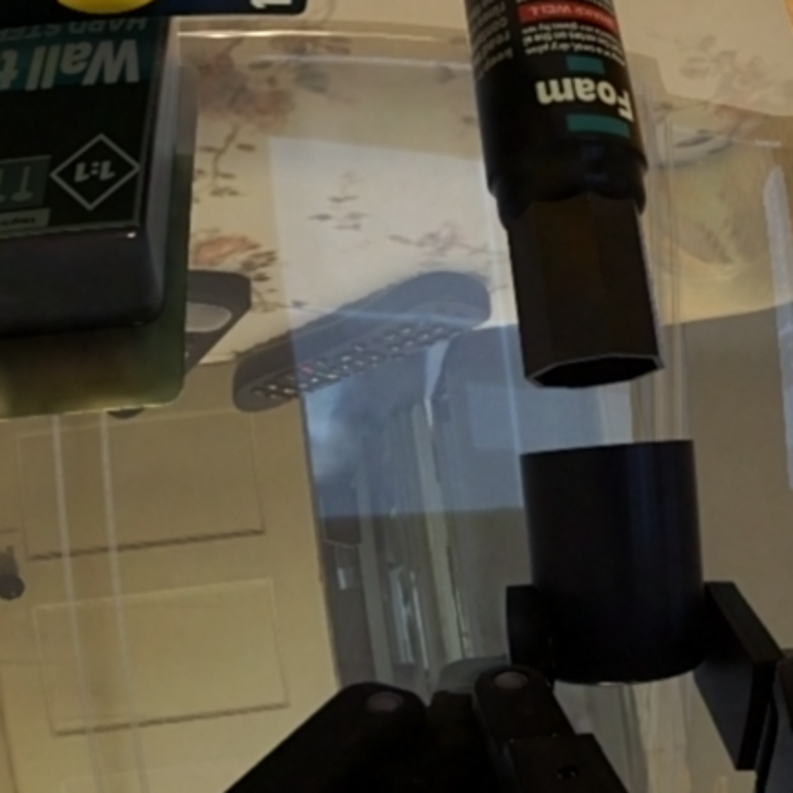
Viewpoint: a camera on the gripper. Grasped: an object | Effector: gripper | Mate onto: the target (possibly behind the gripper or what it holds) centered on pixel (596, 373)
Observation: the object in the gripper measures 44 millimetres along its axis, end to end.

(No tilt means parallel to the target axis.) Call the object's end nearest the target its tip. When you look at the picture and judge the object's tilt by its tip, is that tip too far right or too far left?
The tip is too far right.
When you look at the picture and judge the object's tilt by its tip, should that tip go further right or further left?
The tip should go further left.
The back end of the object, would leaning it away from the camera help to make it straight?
No
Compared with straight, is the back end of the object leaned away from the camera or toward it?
Away from the camera
